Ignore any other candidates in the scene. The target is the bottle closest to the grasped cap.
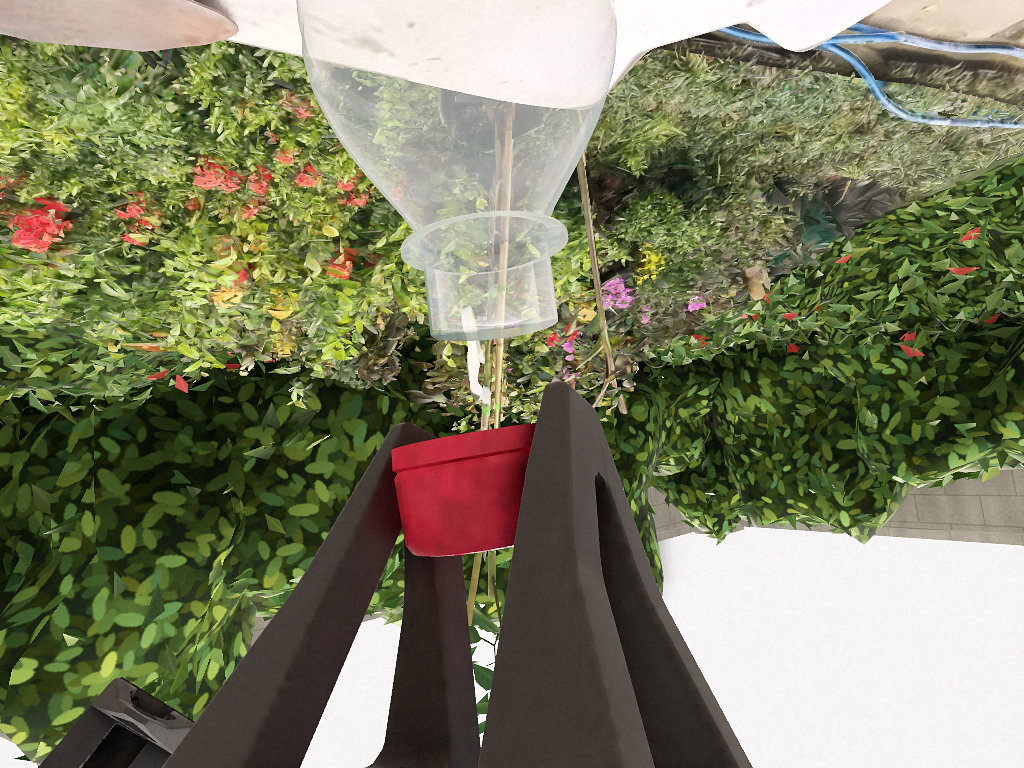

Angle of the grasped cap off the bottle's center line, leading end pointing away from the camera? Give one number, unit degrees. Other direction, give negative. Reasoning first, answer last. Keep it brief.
If it were straight, the grasped cap would be seen about 89° from end-on
It's seen about 87° from end-on
Its rear end leans 89 - 87 = 2° toward the camera, so its leading end points away from the camera
Answer: 2
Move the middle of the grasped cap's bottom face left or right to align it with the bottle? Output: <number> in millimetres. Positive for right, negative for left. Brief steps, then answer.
Leading end at x=481, y=436, bottle at x=494, y=328
Gap along the axis ≈ 20.7 mm
Pushed straight on, it lands at x=468, y=322
Its miss has a component of 25.3 px left
Scale that way ≈ 5.31 px/mm
Offset = 25.3 / 5.31 = 4.8 mm
Answer: 4.8
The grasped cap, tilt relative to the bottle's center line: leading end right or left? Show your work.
Leading end at x=481, y=436
10 mm back along its center line: x=490, y=492
If it were straight, that would be at x=487, y=492
The difference has a component of 2.7 px right
At about 5.69 px/mm, that's 2.7 / 5.69 = 0.5 mm
Its rear end leans asin(0.5 / 10) = 3° that way, so its leading end points left
Answer: left
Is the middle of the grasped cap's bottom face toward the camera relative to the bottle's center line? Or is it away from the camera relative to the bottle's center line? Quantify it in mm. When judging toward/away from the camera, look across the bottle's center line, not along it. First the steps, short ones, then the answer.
Leading end at x=481, y=436, bottle at x=494, y=328
Gap along the axis ≈ 20.7 mm
Pushed straight on, it lands at x=468, y=322
Its miss has a component of 8.7 px toward the camera
Scale that way ≈ 1.04 px/mm
Offset = 8.7 / 1.04 = 8.4 mm
Answer: toward, 8.4 mm
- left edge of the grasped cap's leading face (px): x=392, y=451
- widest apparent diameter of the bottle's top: 129 px
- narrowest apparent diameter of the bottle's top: 24 px
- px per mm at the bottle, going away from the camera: 1.0
